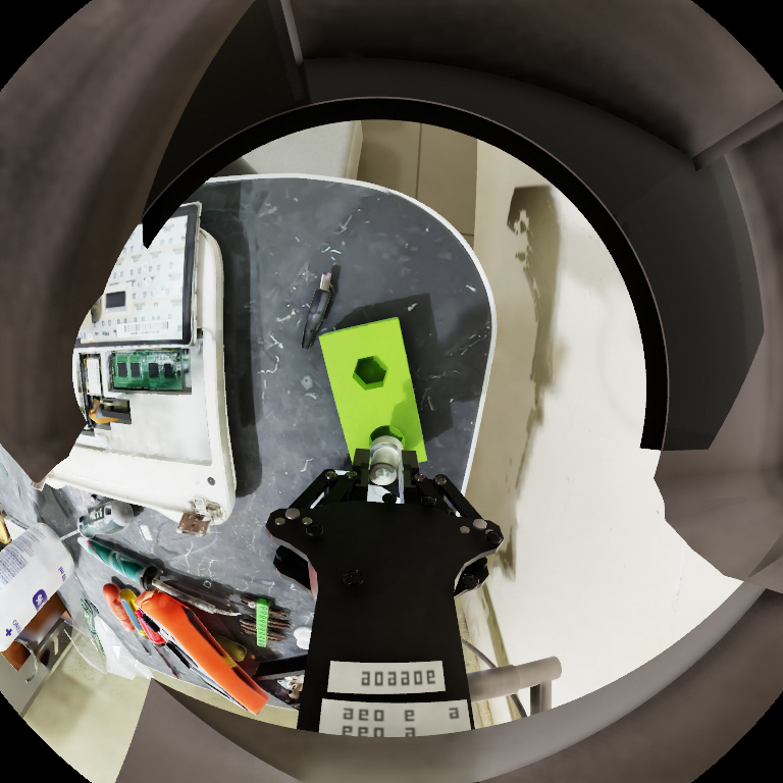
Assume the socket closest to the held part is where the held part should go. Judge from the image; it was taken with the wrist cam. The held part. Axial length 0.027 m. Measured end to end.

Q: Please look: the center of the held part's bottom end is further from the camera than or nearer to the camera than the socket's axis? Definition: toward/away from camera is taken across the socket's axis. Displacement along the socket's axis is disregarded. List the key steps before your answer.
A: Leading end at (386, 449), socket at (386, 442)
Gap along the axis ≈ 6.9 mm
Pushed straight in, it lands at (386, 445)
Its miss has a component of 2.4 px further from the camera
Scale that way ≈ 1.47 px/mm
Offset = 2.4 / 1.47 = 1.6 mm
Answer: Further

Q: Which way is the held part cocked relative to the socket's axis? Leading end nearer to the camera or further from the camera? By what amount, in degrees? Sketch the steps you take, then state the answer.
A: Leading end at (386, 449)
20 mm back along its center line: (386, 469)
If it were straight, that would be at (386, 464)
The difference has a component of 5.6 px further from the camera
At about 1.6 px/mm, that's 5.6 / 1.6 = 3.5 mm
Its rear end leans asin(3.5 / 20) = 10° that way, so its leading end points nearer to the camera
Answer: 10° nearer
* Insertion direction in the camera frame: [-0.02, -0.25, 0.97]
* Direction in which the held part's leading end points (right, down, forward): [-0.01, -0.41, 0.91]
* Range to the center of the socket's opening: 21.2 cm
